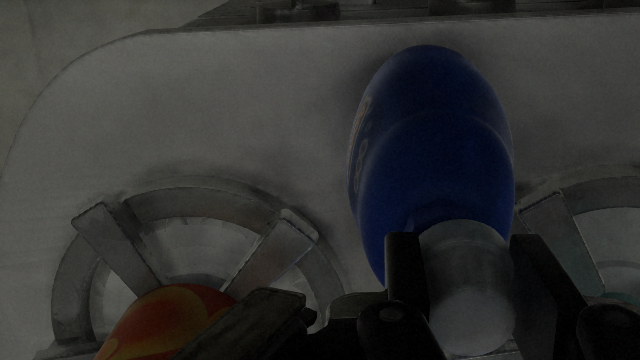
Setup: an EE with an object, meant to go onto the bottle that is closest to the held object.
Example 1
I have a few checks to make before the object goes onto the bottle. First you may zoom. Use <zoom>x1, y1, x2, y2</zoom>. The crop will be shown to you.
<zoom>390, 150, 560, 320</zoom>
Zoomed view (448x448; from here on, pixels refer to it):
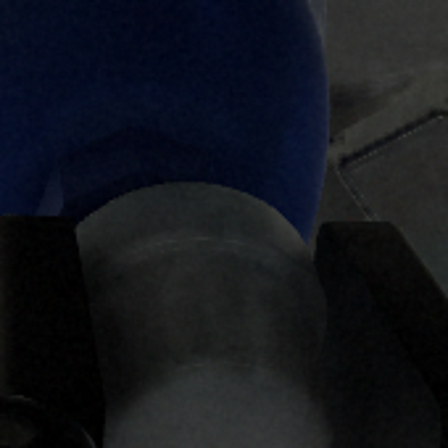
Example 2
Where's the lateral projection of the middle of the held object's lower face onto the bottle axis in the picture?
[145, 281]
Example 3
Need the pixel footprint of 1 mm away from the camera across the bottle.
9.9
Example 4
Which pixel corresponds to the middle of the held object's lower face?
[179, 296]
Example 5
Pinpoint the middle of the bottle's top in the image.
[142, 267]
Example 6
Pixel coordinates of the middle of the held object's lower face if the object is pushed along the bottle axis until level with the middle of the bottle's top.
[175, 283]
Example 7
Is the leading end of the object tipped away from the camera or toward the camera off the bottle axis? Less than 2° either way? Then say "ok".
Toward
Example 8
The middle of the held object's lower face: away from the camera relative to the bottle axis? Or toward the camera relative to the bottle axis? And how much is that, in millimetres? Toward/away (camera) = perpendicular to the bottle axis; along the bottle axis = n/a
Away, 2 mm
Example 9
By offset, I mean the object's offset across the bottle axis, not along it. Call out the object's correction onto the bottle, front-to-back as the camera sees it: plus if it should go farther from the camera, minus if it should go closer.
-2 mm
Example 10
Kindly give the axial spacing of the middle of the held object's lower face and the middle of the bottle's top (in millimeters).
3 mm
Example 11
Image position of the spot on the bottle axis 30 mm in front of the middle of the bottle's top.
[175, 429]
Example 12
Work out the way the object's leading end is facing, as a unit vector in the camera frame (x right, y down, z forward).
[0.04, -0.45, 0.89]
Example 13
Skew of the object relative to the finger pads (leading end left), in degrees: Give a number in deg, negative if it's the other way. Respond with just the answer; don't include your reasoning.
-1
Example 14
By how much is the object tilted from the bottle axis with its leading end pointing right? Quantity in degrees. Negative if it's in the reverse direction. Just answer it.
0
